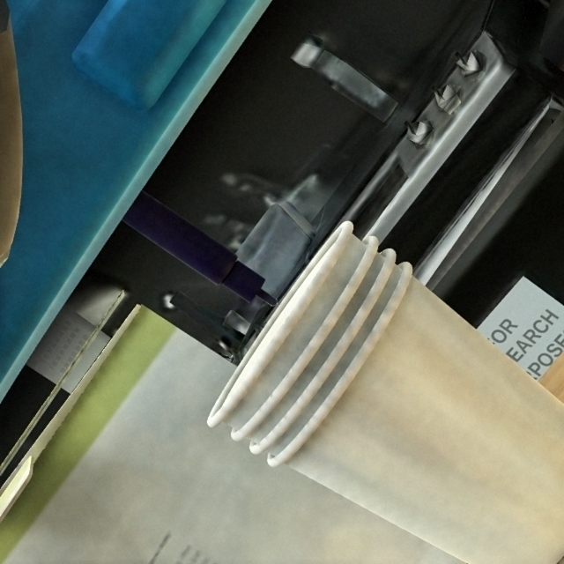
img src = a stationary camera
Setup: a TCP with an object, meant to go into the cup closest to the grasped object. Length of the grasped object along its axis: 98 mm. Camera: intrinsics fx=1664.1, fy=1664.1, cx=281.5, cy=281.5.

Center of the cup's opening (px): (277,321)
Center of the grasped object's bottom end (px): (276,304)
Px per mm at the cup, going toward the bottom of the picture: 3.1
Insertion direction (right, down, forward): [0.82, 0.57, 0.06]
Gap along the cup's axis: 3.3 mm
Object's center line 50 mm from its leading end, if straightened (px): (147,215)
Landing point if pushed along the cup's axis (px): (285,310)
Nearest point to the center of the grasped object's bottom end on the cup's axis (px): (268,315)

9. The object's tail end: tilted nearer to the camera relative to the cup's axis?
Yes

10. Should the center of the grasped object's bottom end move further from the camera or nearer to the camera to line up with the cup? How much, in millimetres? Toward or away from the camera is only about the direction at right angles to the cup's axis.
Hard to tell from this view: somewhere between 5.0 mm nearer and 15.0 mm further. A closer look or another angle would help.
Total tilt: 3°
